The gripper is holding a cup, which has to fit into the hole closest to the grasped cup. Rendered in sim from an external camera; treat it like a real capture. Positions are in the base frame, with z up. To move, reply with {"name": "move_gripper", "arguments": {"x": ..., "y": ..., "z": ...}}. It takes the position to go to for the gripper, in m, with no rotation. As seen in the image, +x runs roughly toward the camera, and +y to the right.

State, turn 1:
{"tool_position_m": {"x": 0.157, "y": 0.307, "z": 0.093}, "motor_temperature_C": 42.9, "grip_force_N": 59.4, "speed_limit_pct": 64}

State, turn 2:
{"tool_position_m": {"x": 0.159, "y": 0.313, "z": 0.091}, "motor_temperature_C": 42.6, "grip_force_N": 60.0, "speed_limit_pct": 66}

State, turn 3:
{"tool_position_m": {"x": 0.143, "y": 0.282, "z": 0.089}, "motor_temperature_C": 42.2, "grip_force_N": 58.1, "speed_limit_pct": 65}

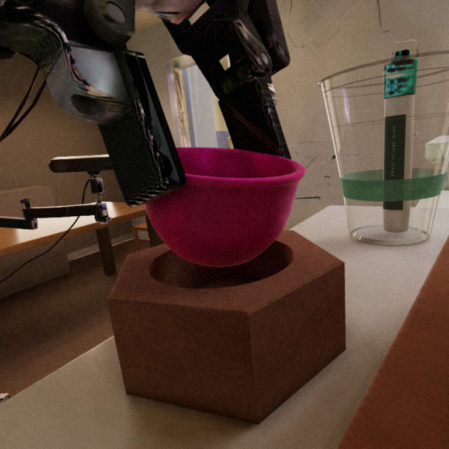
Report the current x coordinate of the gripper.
0.143 m
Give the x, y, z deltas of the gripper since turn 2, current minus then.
{"x": -0.016, "y": -0.031, "z": -0.002}
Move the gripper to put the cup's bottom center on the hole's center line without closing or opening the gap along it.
{"name": "move_gripper", "arguments": {"x": 0.146, "y": 0.284, "z": 0.089}}
